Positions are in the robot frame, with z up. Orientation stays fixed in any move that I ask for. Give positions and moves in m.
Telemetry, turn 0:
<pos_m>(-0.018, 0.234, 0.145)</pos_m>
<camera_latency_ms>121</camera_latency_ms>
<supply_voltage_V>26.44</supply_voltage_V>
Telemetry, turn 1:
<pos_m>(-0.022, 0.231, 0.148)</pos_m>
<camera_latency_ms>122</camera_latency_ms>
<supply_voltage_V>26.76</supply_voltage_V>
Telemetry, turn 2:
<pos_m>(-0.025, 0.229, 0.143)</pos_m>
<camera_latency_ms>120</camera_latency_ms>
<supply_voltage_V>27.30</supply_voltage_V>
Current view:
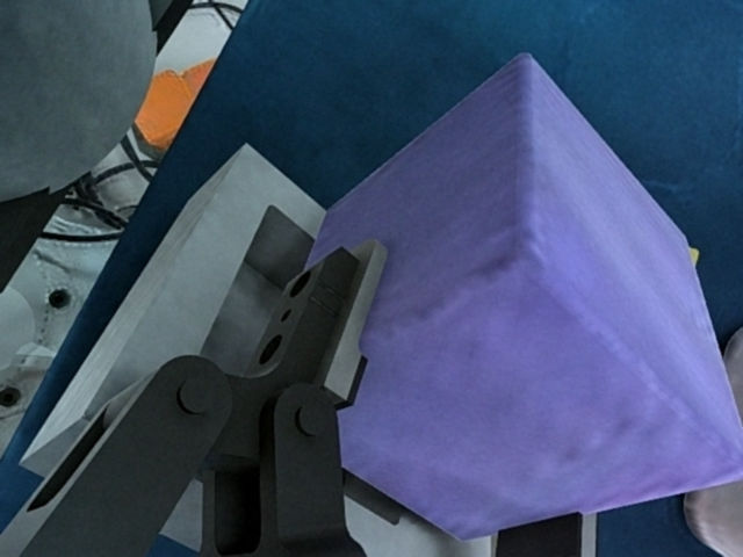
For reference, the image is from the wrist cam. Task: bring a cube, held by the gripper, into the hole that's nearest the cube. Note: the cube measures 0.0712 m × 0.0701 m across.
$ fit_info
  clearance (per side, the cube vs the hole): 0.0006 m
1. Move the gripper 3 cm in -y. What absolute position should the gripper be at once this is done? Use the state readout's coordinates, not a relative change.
(-0.025, 0.199, 0.143)
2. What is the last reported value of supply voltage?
27.30 V
